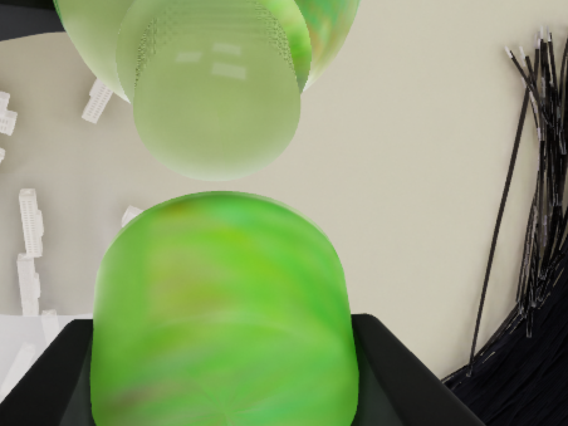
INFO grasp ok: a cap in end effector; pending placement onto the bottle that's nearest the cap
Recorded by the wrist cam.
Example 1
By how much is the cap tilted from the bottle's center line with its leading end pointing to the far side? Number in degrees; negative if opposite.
-7.0

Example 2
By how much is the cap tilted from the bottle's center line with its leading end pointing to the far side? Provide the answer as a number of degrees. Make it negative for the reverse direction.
-7.0

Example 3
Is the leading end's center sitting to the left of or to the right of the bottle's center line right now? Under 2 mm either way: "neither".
neither

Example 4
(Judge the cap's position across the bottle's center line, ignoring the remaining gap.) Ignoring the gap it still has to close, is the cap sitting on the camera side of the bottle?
No

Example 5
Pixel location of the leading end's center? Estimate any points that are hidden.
(219, 283)

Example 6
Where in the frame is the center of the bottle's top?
(217, 110)

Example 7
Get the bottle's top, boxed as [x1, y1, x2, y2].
[132, 33, 300, 181]

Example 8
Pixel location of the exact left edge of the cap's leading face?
(96, 288)

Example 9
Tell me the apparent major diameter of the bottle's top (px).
168 px

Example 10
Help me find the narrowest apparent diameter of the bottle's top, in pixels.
147 px

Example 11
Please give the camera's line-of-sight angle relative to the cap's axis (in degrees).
45.1 deg

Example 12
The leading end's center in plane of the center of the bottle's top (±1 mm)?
no

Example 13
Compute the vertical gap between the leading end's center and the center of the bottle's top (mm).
29.7 mm

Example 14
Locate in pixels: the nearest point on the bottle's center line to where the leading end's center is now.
(222, 229)

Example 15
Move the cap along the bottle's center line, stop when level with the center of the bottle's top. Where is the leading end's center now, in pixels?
(215, 158)

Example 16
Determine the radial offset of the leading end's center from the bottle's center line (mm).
8.0 mm
